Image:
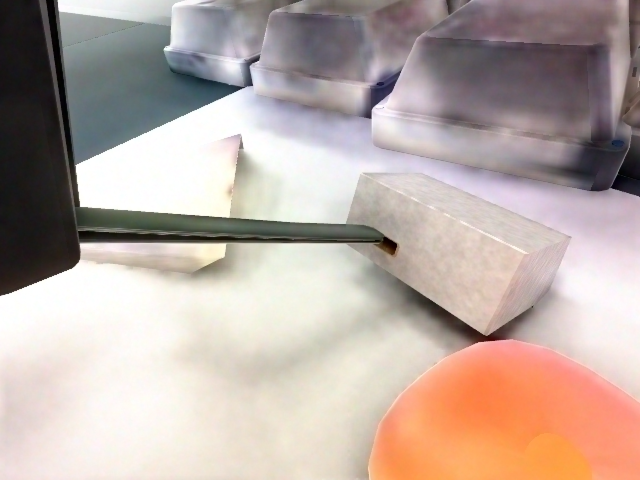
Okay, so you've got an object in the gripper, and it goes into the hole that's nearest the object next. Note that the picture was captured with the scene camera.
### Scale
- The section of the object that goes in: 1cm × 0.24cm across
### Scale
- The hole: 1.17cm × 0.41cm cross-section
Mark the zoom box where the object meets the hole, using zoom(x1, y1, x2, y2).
zoom(250, 130, 420, 300)
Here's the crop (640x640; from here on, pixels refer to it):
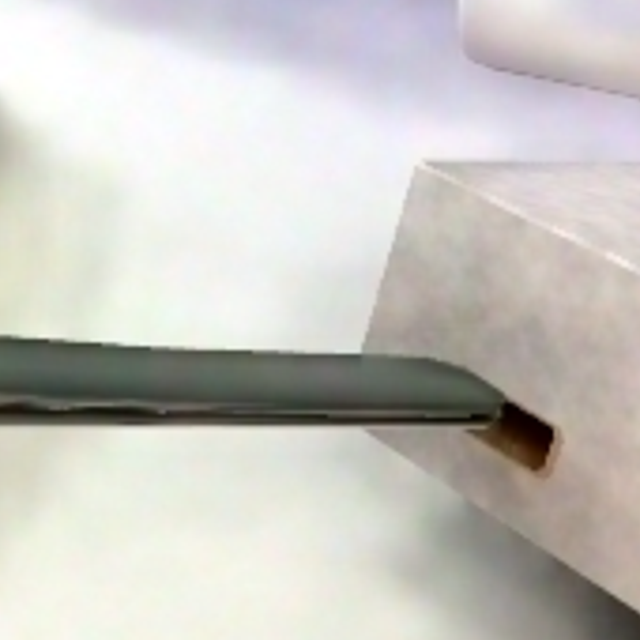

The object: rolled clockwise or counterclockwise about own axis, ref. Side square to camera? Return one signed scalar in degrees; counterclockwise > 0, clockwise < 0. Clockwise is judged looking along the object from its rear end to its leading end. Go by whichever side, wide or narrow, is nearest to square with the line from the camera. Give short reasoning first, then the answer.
Across its leading end, its midline runs from (477, 404) to (484, 379)
Square to the camera, that would run from (480, 406) to (481, 378)
So it's rolled about 21° clockwise
Answer: -21

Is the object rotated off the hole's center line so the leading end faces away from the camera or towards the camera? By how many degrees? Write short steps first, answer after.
If it were straight, the object would be seen about 38° from end-on
It's seen about 51° from end-on
Its rear end leans 51 - 38 = 13° away from the camera, so its leading end points towards the camera
Answer: towards, 13°

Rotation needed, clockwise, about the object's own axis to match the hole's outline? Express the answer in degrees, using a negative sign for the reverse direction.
4

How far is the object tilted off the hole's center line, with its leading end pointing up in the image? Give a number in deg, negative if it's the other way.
-10

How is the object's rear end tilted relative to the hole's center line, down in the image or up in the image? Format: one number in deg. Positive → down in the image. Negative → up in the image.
-10

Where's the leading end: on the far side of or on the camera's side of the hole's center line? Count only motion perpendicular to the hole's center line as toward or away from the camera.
camera's side

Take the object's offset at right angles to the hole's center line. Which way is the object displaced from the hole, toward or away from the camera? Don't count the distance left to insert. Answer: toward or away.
toward
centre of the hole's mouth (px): (492, 418)
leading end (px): (480, 392)
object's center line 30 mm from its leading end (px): (128, 378)
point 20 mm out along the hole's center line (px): (317, 451)
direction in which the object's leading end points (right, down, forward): [0.86, 0.02, 0.51]
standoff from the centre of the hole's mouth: 3.0 mm
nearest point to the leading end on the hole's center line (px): (468, 422)
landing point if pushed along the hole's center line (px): (504, 388)
